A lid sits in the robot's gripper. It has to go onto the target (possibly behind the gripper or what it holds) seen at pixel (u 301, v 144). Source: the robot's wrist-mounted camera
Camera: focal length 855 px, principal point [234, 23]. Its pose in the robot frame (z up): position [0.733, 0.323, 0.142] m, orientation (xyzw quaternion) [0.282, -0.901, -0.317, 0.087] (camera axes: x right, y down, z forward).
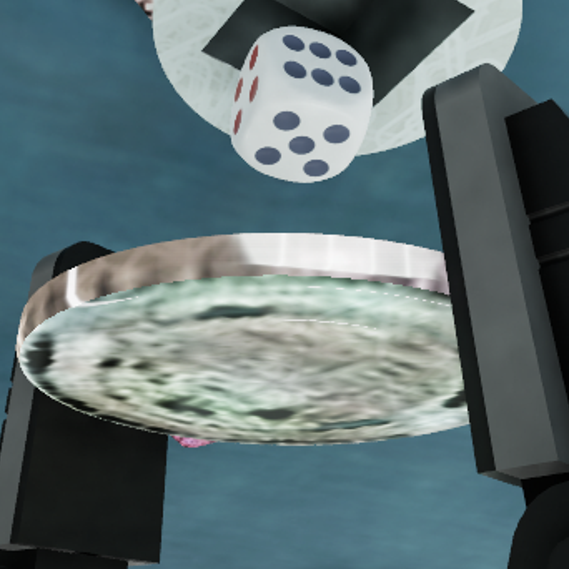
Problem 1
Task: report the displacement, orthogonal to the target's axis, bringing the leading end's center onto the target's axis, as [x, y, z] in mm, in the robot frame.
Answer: [-2.9, -1.9, 0.0]

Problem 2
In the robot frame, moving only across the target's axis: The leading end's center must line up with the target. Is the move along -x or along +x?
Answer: -x

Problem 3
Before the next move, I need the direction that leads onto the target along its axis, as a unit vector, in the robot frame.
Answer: [0.00, 0.00, -1.00]

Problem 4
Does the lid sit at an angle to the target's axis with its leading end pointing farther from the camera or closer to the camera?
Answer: Closer

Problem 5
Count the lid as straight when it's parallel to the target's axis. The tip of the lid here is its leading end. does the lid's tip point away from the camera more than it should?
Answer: no

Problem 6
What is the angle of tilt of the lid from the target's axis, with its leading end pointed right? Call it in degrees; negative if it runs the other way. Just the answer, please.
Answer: 1

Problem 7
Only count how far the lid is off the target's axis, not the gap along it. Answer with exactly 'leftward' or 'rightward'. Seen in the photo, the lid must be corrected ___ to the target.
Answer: rightward

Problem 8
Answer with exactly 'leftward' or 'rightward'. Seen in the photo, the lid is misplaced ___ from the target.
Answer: leftward

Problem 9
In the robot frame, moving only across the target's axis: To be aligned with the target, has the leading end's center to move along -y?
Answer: Yes
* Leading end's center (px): [281, 346]
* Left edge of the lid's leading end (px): [29, 345]
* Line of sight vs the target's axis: 46°
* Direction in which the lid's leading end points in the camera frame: [0.03, -0.78, 0.63]
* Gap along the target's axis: 32 mm
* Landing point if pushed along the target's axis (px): [277, 144]
